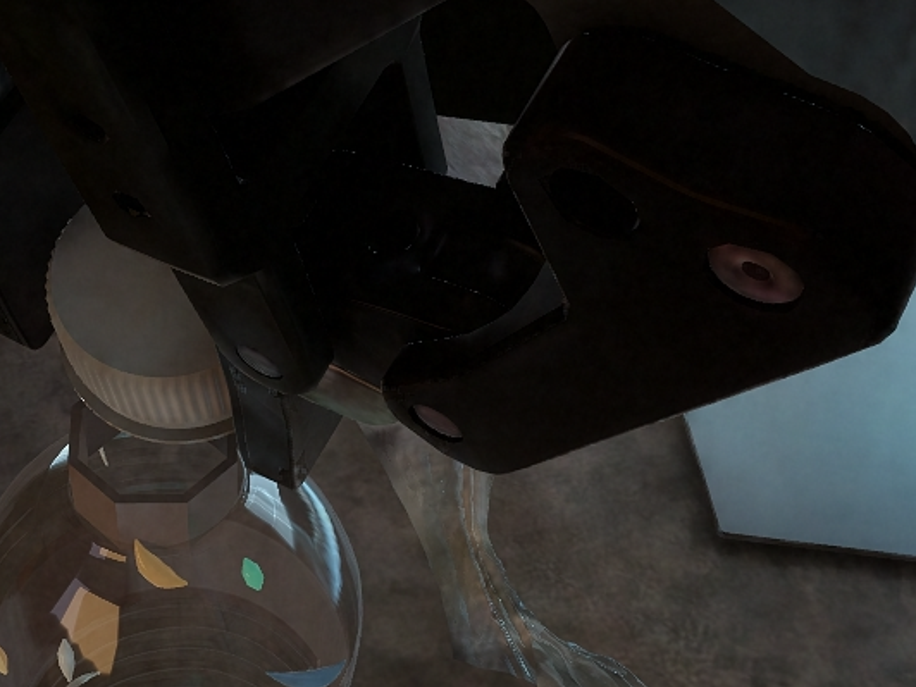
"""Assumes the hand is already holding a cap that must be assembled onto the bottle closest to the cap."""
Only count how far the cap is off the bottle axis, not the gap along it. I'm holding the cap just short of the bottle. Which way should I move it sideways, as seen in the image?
Left.

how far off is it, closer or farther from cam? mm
closer, 2 mm

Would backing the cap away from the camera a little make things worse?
No

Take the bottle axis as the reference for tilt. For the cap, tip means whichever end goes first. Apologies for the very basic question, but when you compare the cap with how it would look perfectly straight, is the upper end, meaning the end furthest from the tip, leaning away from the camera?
No

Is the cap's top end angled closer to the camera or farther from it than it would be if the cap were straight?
It's angled closer to the camera.

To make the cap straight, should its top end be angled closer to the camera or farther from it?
It should be angled farther from the camera.

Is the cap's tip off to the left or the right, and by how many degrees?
The right, 7°

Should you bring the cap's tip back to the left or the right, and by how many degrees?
The left, 7°
